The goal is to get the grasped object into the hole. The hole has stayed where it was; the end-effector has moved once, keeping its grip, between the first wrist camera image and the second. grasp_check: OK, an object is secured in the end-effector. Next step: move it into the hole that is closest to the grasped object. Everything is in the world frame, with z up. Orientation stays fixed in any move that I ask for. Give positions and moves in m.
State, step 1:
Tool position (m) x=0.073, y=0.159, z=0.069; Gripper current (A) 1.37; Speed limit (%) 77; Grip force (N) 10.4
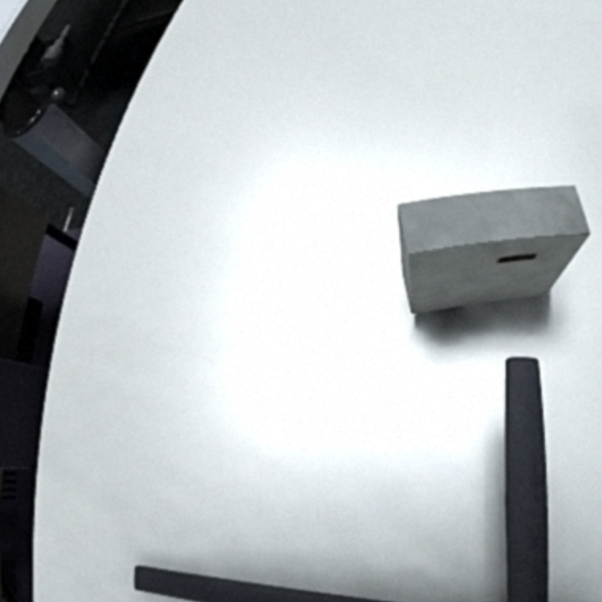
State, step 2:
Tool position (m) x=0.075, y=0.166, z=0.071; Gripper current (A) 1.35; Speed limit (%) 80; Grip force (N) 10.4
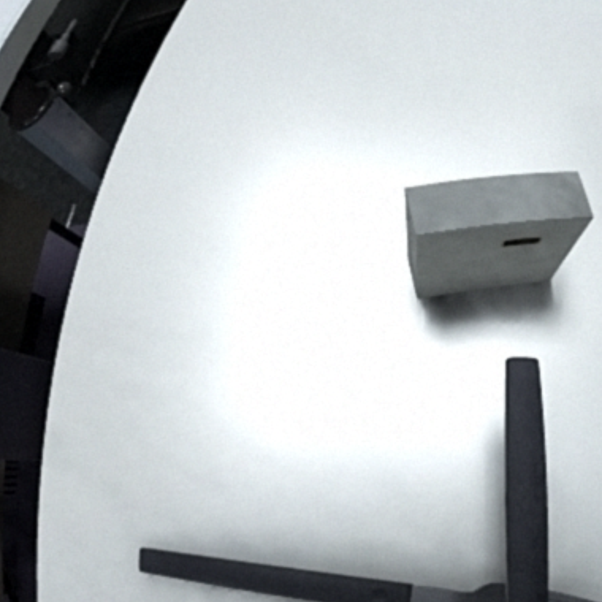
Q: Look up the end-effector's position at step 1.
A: x=0.073, y=0.159, z=0.069
